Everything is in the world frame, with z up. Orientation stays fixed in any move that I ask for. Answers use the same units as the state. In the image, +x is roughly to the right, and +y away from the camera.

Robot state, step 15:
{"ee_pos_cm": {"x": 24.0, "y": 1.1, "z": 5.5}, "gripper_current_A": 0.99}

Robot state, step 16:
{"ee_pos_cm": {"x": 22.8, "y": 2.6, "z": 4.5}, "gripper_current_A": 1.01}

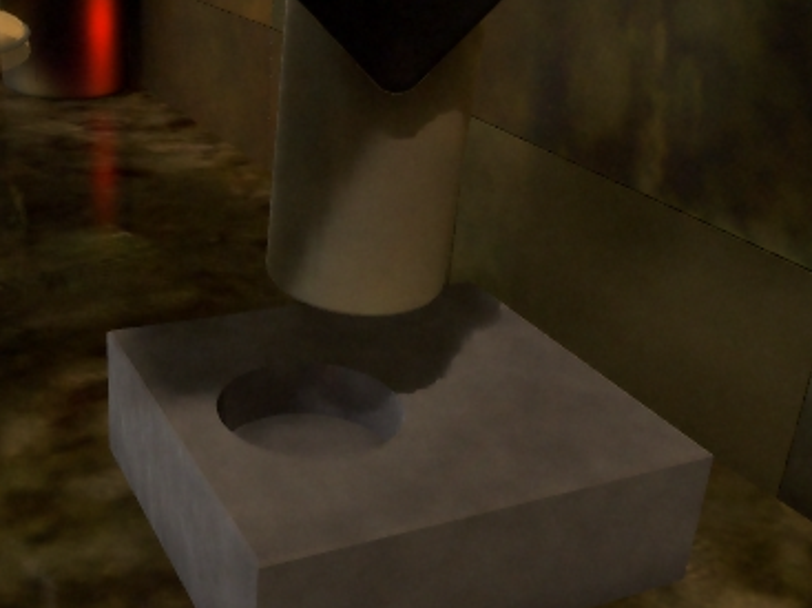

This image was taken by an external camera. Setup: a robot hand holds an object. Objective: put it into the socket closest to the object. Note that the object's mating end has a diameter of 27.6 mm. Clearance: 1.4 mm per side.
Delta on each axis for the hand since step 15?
{"x": -1.2, "y": 1.5, "z": -1.0}
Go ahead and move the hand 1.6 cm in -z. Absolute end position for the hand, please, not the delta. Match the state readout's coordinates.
{"x": 22.8, "y": 2.6, "z": 2.9}
